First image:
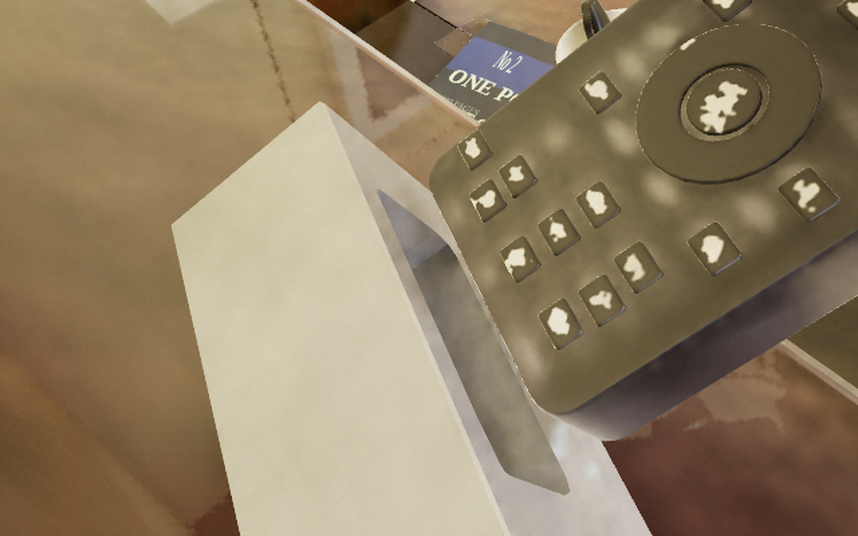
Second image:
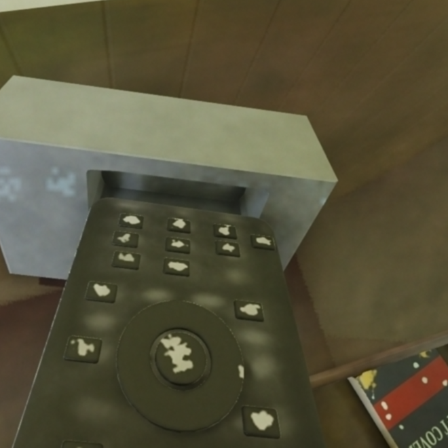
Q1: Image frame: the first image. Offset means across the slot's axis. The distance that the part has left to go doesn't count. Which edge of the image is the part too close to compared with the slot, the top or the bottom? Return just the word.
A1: top
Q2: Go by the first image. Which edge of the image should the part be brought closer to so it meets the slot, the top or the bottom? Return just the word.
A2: bottom
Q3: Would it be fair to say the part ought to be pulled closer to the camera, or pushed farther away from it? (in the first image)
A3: pulled
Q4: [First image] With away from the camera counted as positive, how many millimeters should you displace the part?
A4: -3.0 mm
